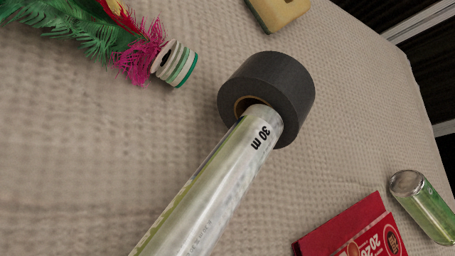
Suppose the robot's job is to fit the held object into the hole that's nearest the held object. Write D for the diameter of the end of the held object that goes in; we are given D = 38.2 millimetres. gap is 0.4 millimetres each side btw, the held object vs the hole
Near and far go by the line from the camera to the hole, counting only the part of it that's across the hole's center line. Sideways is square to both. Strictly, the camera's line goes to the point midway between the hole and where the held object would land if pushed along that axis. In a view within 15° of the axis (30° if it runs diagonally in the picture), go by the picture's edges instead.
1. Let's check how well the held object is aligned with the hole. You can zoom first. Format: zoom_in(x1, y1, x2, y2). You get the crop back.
zoom_in(150, 36, 370, 256)
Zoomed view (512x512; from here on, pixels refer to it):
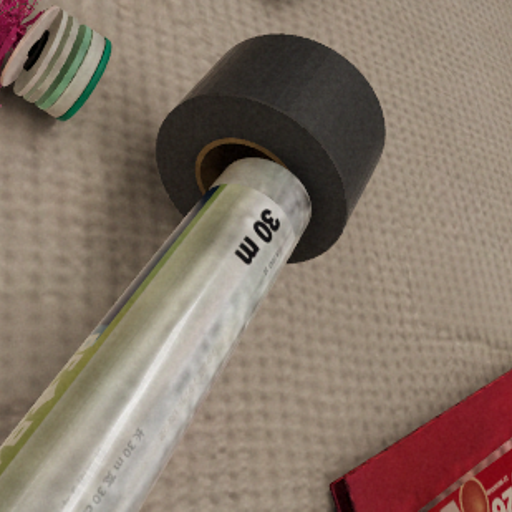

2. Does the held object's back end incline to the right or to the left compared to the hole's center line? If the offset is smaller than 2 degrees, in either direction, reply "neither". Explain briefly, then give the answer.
Leading end at [266, 196]
50 mm back along its center line: [204, 285]
If it were straight, that would be at [206, 287]
The difference has a component of 2.6 px to the left
At about 3.04 px/mm, that's 2.6 / 3.04 = 0.9 mm
Its back end leans asin(0.9 / 50) = 1° that way, so its leading end points to the right
Answer: neither

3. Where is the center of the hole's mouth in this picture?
[245, 186]

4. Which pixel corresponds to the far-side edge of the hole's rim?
[226, 214]

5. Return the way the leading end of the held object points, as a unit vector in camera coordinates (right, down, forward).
[0.49, -0.60, 0.64]

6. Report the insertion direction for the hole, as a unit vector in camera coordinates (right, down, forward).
[0.47, -0.61, 0.63]

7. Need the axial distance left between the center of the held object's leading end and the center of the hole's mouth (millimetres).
1.6

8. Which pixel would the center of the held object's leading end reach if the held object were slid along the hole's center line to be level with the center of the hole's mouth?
[267, 194]

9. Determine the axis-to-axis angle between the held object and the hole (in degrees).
1
